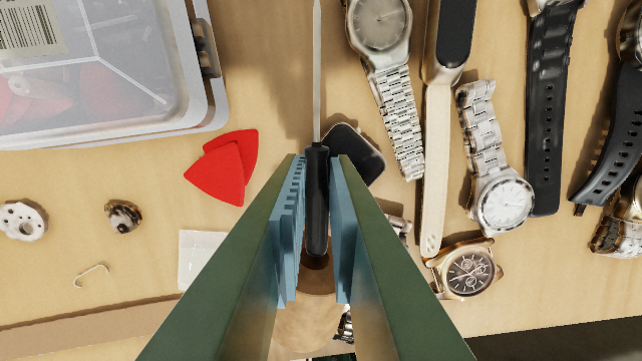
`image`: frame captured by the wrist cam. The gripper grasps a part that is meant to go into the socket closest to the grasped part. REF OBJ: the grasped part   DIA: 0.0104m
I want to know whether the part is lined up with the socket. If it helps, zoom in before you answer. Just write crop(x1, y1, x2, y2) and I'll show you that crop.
crop(270, 160, 390, 280)
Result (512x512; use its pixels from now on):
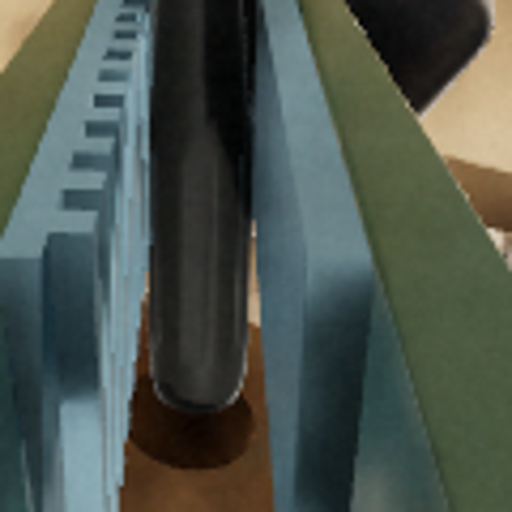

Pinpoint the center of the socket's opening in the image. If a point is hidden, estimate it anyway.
[187, 415]

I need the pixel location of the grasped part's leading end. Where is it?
[198, 389]

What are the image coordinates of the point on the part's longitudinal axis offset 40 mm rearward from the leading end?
[198, 31]

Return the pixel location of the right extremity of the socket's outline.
[255, 431]

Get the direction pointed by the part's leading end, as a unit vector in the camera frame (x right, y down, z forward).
[-0.01, 0.92, 0.39]

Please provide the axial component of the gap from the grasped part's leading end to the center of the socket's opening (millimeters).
3.2 mm

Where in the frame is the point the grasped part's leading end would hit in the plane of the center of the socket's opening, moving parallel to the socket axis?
[193, 413]

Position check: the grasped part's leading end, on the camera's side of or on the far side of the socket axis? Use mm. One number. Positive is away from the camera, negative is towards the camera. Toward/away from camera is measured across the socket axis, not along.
0.5

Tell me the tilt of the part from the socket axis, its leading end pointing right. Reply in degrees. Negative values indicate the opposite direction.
9.7
